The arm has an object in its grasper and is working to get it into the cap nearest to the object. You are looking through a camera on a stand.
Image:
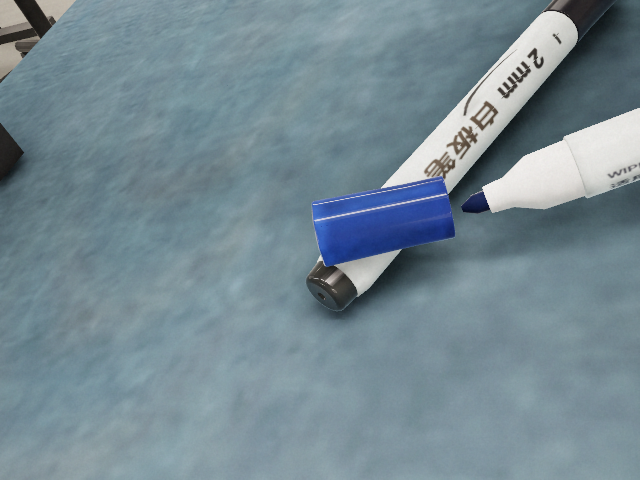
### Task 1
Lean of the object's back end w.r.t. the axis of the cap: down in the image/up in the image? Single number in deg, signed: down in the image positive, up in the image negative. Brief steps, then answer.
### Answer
Leading end at (462, 209)
30 mm back along its center line: (592, 161)
If it were straight, that would be at (594, 181)
The difference has a component of 19.6 px up in the image
At about 4.49 px/mm, that's 19.6 / 4.49 = 4.4 mm
Its back end leans asin(4.4 / 30) = 8° that way, so its leading end points down in the image
Final answer: -8
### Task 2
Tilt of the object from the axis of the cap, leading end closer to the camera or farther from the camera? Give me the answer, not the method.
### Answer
Farther
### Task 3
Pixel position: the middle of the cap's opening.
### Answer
(448, 206)
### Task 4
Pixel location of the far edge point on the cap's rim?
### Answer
(446, 207)
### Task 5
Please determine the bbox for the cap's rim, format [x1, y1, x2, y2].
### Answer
[442, 178, 454, 234]
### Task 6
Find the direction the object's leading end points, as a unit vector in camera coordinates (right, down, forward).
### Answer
[-0.90, 0.34, 0.27]
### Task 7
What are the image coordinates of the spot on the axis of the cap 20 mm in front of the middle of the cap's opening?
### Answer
(536, 187)
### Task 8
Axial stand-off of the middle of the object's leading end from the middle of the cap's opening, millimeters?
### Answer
3.0 mm
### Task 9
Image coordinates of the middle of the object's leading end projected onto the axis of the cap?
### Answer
(461, 203)
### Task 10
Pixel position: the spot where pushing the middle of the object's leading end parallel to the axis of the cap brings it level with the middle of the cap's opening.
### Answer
(449, 211)
